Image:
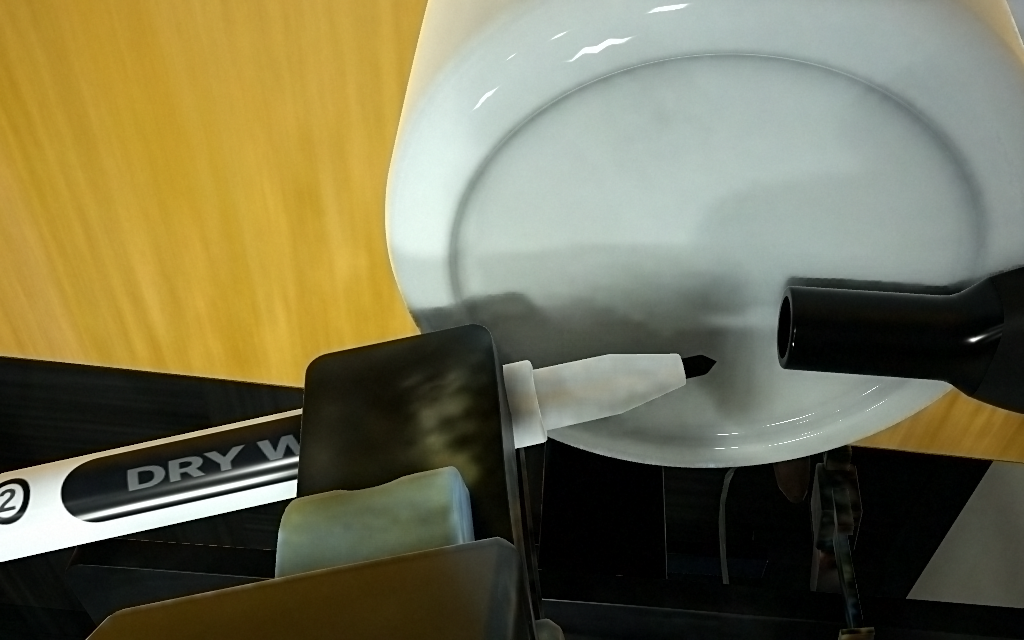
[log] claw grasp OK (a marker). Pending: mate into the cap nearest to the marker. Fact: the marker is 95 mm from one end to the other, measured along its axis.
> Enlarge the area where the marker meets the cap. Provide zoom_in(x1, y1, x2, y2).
zoom_in(450, 120, 950, 620)
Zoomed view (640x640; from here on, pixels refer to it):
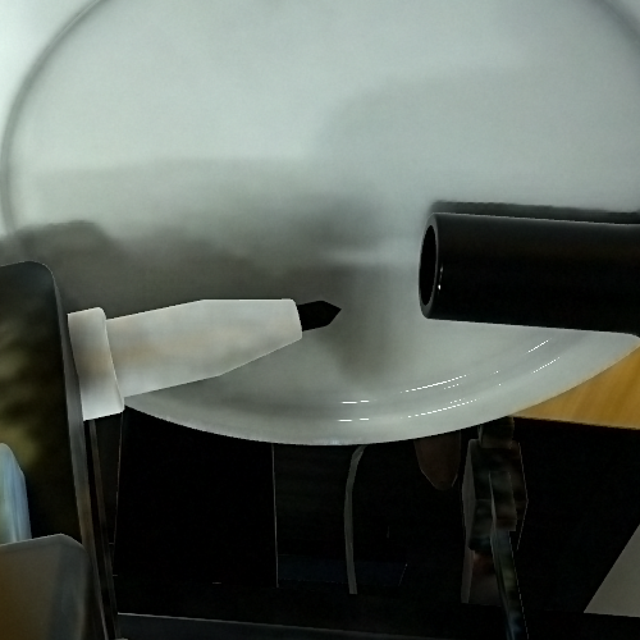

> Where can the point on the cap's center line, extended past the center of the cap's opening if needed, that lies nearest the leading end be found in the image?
(340, 259)

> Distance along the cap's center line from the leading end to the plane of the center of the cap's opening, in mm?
8.0 mm

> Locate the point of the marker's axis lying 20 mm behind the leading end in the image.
(124, 356)

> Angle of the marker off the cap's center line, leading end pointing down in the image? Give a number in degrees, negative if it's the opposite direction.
-16

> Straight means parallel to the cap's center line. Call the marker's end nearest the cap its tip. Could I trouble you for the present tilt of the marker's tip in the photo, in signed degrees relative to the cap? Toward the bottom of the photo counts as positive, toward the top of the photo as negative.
-16°

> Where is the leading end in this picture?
(341, 309)

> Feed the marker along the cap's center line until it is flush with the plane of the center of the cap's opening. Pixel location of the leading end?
(431, 315)

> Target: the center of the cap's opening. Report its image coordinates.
(428, 265)

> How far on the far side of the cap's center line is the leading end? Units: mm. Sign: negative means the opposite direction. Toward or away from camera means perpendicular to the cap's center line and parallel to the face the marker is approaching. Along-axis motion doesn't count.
-3.4

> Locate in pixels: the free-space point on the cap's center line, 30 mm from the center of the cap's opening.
(104, 244)

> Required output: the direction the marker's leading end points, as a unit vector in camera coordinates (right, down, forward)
[0.97, -0.22, -0.06]
